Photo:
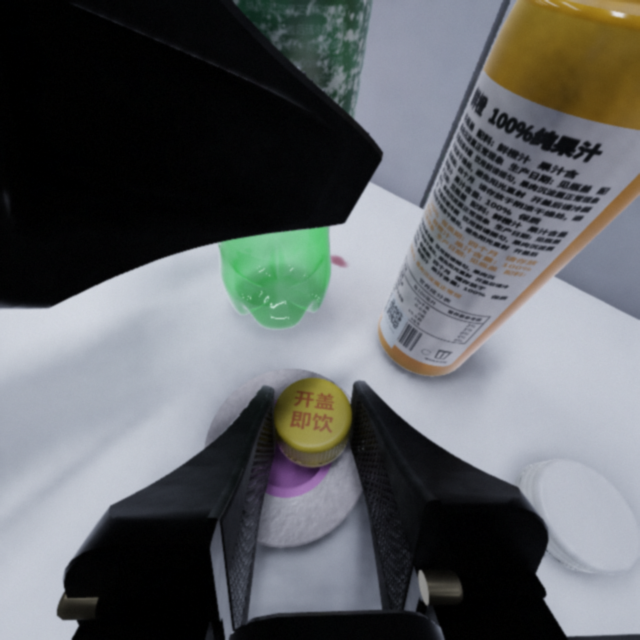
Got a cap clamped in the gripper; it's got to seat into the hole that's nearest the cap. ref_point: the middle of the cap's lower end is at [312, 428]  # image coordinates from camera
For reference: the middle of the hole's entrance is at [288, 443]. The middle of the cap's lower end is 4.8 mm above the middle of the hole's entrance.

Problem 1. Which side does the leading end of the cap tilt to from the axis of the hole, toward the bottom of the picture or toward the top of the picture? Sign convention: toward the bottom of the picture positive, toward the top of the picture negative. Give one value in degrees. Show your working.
Leading end at [312, 428]
10 mm back along its center line: [312, 418]
If it were straight, that would be at [313, 421]
The difference has a component of 3.2 px toward the top of the picture
At about 2.6 px/mm, that's 3.2 / 2.6 = 1.2 mm
Its rear end leans asin(1.2 / 10) = 7° that way, so its leading end points toward the bottom of the picture
Final answer: 7

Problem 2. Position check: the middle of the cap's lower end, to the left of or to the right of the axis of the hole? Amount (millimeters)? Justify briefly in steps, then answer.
Leading end at [312, 428], hole at [288, 443]
Gap along the axis ≈ 4.8 mm
Pushed straight in, it lands at [311, 431]
Its miss has a component of 22.7 px to the right
Scale that way ≈ 2.35 px/mm
Offset = 22.7 / 2.35 = 9.7 mm
Final answer: Right, 9.7 mm

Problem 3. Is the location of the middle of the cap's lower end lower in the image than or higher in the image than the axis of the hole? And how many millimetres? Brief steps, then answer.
Leading end at [312, 428], hole at [288, 443]
Gap along the axis ≈ 4.8 mm
Pushed straight in, it lands at [311, 431]
Its miss has a component of 12.6 px toward the top of the picture
Scale that way ≈ 2.47 px/mm
Offset = 12.6 / 2.47 = 5.1 mm
Final answer: Higher, 5.1 mm

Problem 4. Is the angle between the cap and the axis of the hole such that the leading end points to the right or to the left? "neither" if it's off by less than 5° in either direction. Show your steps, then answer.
Leading end at [312, 428]
10 mm back along its center line: [312, 418]
If it were straight, that would be at [313, 421]
The difference has a component of 0.9 px to the left
At about 2.55 px/mm, that's 0.9 / 2.55 = 0.4 mm
Its rear end leans asin(0.4 / 10) = 2° that way, so its leading end points to the right
Final answer: neither

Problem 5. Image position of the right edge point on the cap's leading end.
[348, 428]

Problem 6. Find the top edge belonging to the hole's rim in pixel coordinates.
[290, 404]

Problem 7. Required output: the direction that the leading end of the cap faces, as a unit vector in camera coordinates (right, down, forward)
[-0.04, 0.67, 0.74]

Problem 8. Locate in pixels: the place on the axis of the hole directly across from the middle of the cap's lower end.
[288, 440]
